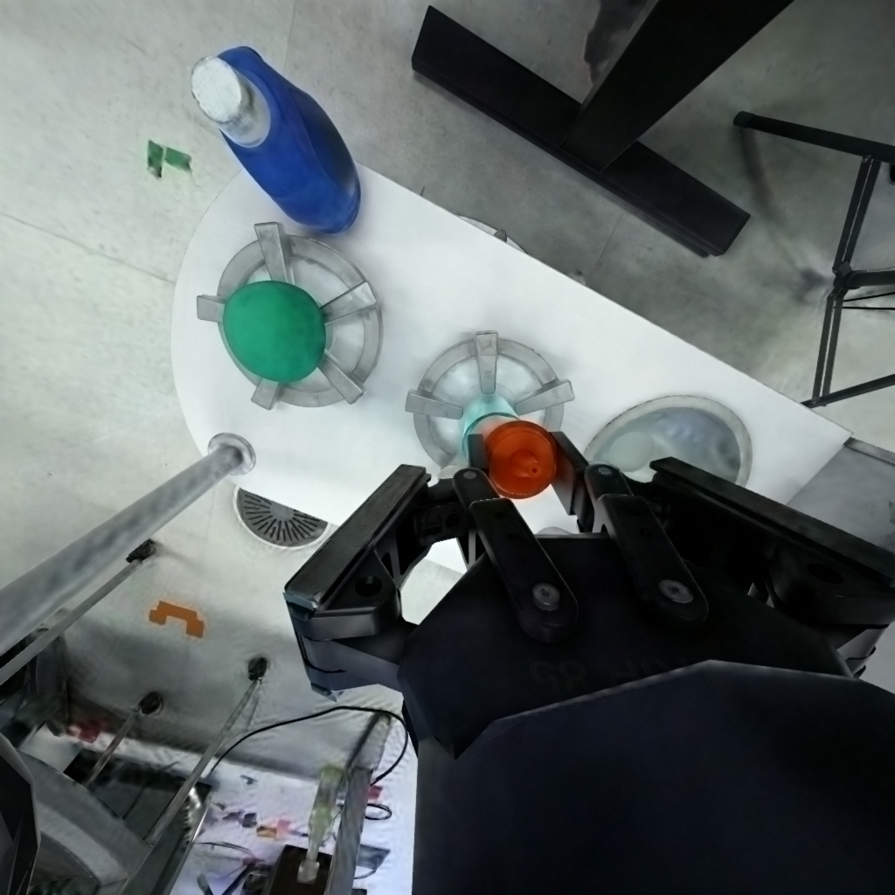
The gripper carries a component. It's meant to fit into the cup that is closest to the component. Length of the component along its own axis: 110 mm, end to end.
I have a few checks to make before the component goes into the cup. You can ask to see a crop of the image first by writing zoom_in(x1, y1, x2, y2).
zoom_in(350, 320, 680, 650)
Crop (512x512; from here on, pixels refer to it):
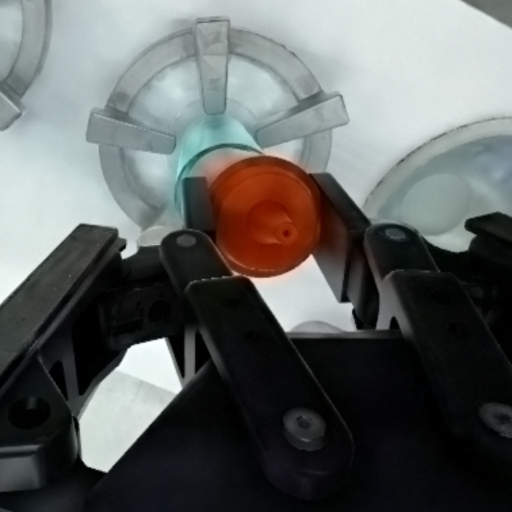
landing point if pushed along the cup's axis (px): (225, 183)
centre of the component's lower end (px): (227, 188)
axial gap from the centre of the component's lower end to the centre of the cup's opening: 5 mm
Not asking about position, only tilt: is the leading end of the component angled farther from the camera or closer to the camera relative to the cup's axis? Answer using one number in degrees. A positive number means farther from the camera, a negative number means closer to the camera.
+13
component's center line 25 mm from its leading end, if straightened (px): (233, 212)
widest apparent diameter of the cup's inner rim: 104 px
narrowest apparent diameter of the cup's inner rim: 93 px
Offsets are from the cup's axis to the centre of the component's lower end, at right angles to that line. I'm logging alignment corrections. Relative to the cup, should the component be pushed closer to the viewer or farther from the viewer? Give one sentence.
It should be pushed farther from the viewer.
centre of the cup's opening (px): (228, 195)
